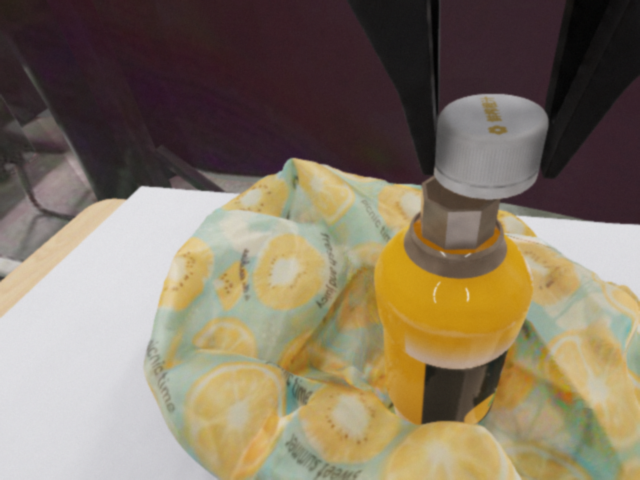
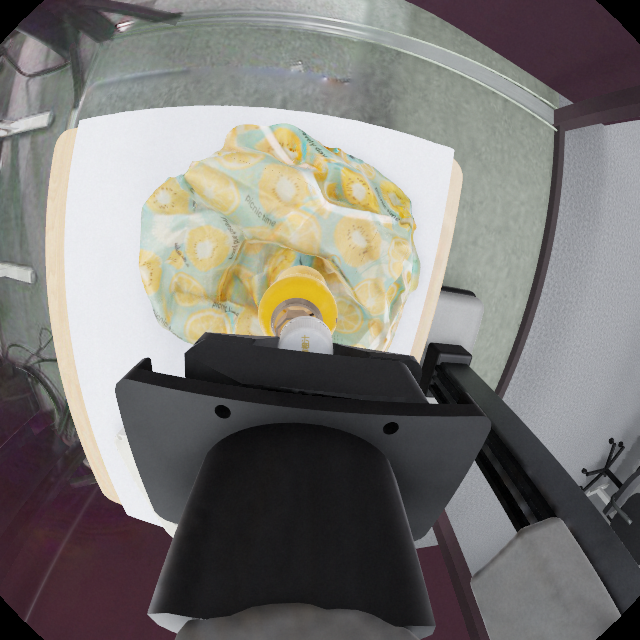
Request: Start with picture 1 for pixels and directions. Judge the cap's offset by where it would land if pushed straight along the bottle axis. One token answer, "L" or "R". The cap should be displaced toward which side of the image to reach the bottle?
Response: L
